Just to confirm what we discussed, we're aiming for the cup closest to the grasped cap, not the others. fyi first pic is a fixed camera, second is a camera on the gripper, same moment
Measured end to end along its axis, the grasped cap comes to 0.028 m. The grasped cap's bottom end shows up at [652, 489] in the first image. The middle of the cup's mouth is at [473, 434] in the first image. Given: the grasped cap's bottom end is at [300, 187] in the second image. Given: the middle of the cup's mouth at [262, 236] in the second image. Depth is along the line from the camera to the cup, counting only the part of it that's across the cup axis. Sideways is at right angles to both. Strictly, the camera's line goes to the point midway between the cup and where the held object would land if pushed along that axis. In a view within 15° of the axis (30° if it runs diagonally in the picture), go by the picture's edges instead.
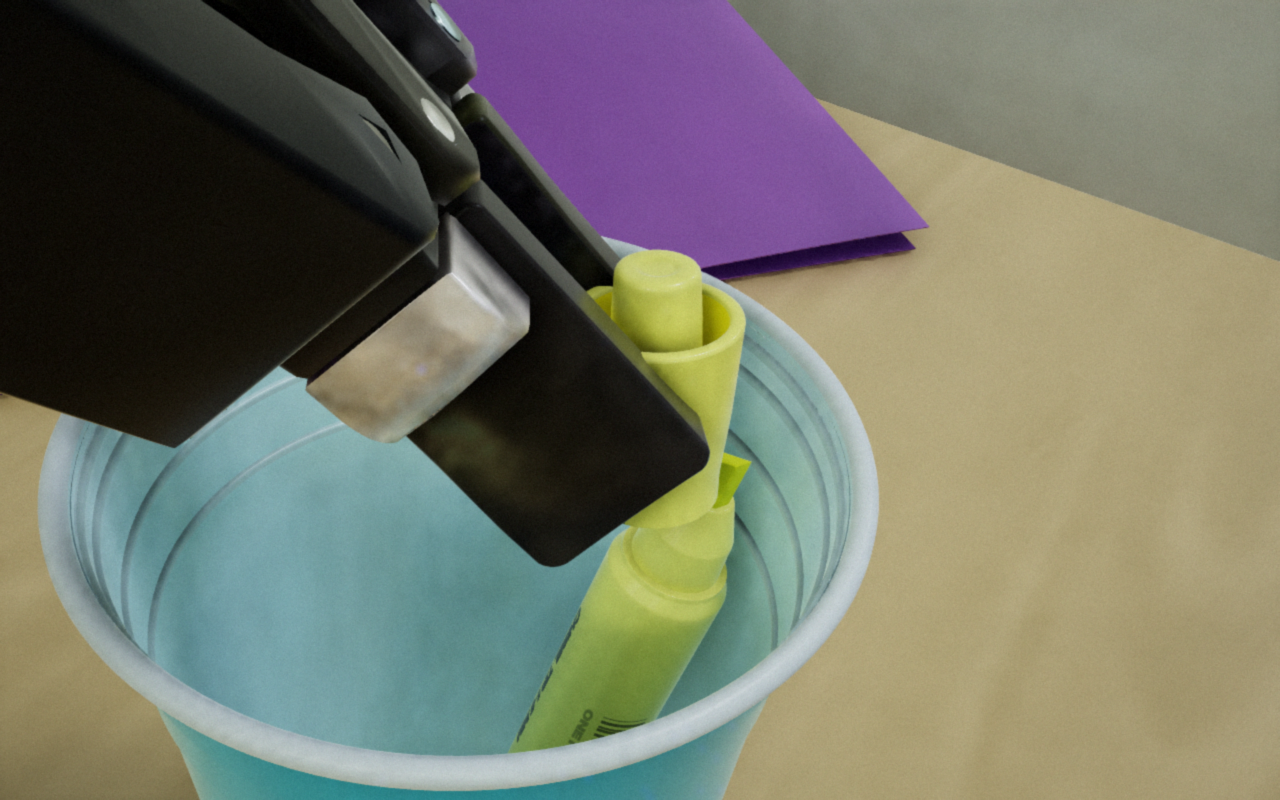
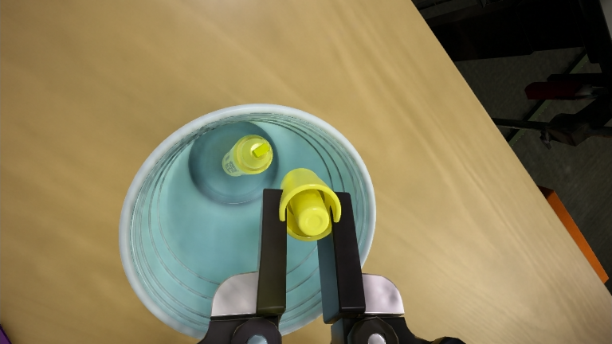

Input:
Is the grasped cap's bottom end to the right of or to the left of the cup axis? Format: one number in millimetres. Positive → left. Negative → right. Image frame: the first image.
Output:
-21.0

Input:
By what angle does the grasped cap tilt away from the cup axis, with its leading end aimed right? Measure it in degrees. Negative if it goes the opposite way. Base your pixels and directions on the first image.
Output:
3

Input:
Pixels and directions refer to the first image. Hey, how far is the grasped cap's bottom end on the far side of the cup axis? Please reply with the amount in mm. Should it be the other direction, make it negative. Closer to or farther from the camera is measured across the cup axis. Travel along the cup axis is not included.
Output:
-10.3

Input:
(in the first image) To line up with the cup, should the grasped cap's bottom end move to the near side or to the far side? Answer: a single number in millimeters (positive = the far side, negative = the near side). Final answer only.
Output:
10.3

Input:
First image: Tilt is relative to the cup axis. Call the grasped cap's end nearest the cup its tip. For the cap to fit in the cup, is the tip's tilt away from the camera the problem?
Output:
No
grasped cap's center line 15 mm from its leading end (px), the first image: [655, 374]
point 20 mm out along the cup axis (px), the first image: [473, 297]
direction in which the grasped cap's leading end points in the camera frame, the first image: [-0.02, 0.85, 0.52]
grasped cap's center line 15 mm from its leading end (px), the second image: [306, 203]
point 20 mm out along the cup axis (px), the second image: [273, 265]
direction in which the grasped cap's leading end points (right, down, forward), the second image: [-0.15, -0.30, 0.94]
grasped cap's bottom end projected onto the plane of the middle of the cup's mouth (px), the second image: [298, 185]
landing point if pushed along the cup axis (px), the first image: [650, 504]
